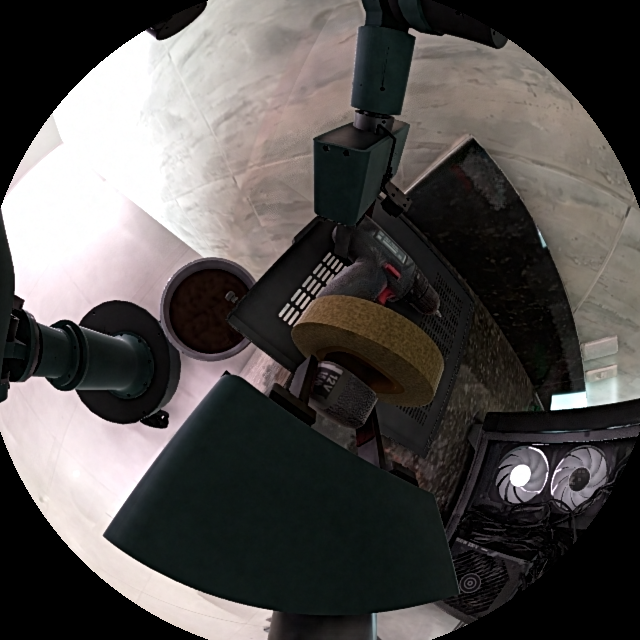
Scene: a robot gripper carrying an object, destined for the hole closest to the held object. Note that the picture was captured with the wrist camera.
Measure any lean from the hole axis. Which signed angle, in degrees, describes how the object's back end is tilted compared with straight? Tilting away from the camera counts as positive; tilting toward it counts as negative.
-2.0°
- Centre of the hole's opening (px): (358, 372)
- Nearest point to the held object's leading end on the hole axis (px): (352, 382)

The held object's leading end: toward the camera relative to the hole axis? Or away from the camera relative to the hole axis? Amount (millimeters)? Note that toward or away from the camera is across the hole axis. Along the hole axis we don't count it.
Can't tell exactly from this view: probably between 2 mm toward and 9 mm away. A closer look or another angle would help.
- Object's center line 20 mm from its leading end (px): (331, 402)
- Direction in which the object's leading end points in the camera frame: [0.53, -0.73, 0.43]
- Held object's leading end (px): (344, 380)
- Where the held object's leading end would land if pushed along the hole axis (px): (350, 371)

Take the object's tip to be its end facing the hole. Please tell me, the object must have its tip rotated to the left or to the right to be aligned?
To the left.

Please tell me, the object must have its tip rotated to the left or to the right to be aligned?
To the left.
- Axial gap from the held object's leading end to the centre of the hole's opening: 9 mm
